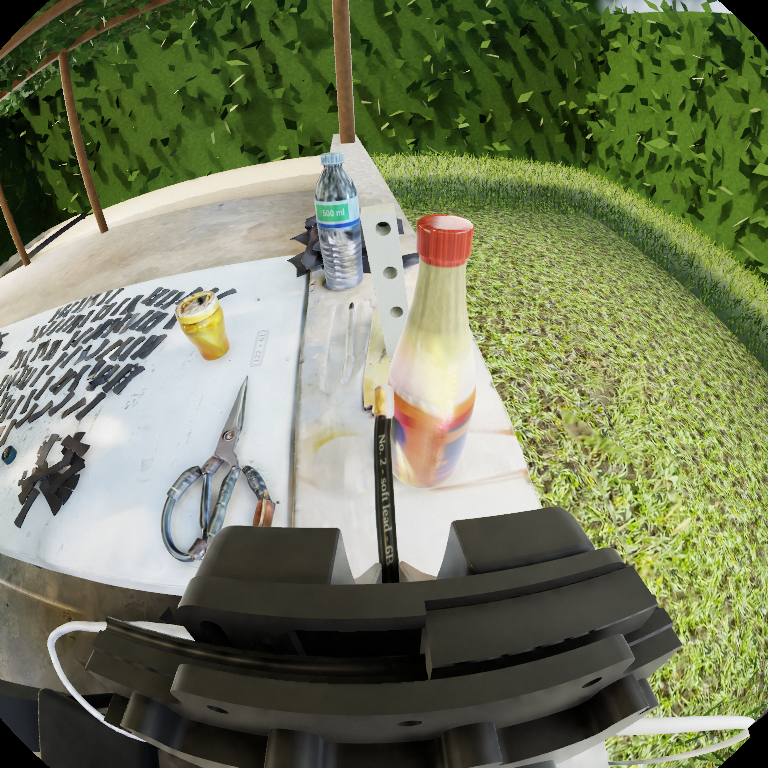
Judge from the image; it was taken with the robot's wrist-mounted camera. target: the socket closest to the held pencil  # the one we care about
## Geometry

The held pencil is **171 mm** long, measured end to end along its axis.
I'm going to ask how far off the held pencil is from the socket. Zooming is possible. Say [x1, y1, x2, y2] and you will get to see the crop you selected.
[250, 230, 510, 490]
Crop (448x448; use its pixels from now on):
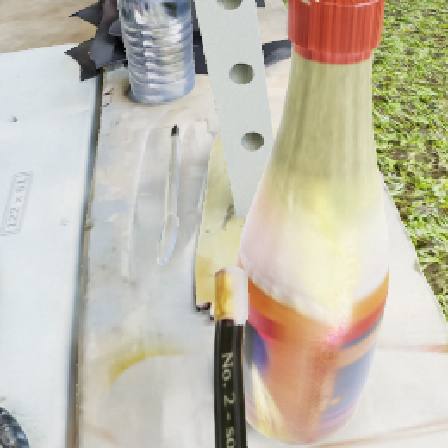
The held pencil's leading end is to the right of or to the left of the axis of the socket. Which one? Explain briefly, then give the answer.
Leading end at (230, 275), socket at (241, 74)
Gap along the axis ≈ 153.3 mm
Pushed straight in, it lands at (226, 74)
Its miss has a component of 14.9 px to the left
Scale that way ≈ 1.82 px/mm
Offset = 14.9 / 1.82 = 8.2 mm
Answer: left
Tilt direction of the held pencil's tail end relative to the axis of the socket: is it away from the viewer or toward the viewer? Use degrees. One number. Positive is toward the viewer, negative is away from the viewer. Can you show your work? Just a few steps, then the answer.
If it were straight, the held pencil would be seen about 46° from end-on
It's seen about 50° from end-on
Its tail end leans 50 - 46 = 4° away from the viewer, so its leading end points toward the viewer
Answer: -4
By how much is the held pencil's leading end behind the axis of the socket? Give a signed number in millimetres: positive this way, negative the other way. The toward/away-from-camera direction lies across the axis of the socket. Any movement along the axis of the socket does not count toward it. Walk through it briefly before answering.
Leading end at (230, 275), socket at (241, 74)
Gap along the axis ≈ 153.3 mm
Pushed straight in, it lands at (226, 74)
Its miss has a component of 0.7 px toward the viewer
Scale that way ≈ 1.59 px/mm
Offset = 0.7 / 1.59 = 0.4 mm
Answer: -0.4
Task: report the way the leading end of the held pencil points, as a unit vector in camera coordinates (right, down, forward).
[-0.03, -0.75, 0.66]
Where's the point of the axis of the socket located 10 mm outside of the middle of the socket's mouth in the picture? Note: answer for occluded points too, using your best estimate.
(242, 82)
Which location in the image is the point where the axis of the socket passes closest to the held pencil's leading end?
(254, 275)
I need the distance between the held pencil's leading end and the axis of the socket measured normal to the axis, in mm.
8.2 mm
